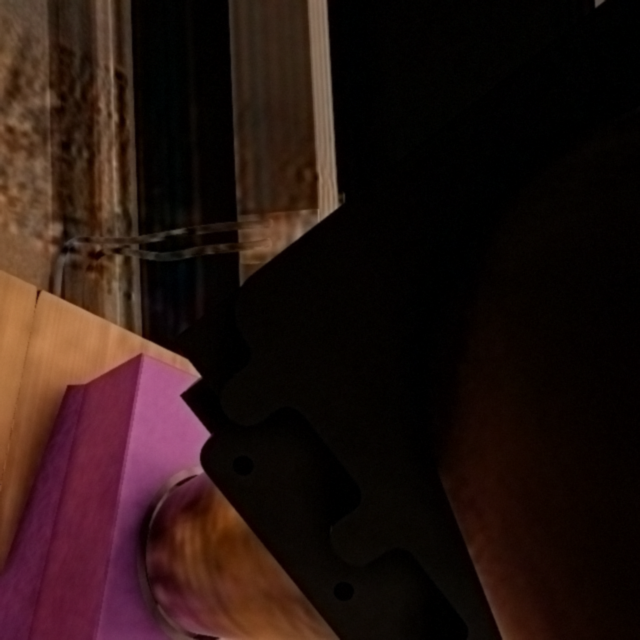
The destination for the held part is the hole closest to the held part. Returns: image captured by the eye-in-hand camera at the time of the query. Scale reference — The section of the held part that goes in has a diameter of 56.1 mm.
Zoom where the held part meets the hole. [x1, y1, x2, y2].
[60, 320, 380, 640]
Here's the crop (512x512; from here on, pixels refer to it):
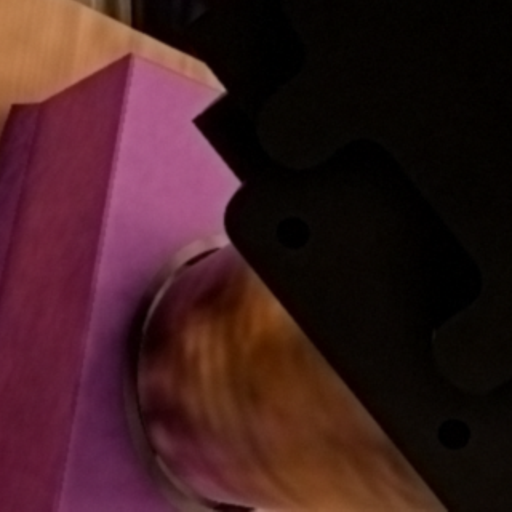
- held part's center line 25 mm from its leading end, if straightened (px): (312, 355)
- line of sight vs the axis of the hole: 40.8°
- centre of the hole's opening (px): (241, 371)
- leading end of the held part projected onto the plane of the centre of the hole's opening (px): (215, 377)
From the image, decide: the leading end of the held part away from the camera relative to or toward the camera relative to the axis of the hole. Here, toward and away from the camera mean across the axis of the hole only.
toward
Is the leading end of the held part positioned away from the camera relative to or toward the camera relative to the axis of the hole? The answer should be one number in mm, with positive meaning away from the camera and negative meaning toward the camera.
-7.7
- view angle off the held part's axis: 37.1°
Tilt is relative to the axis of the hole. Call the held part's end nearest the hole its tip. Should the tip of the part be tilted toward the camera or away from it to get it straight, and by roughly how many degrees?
Toward the camera, 3.2°
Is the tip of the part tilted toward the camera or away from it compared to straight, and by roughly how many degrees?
Away from the camera, 3.2°
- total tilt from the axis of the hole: 3.2°
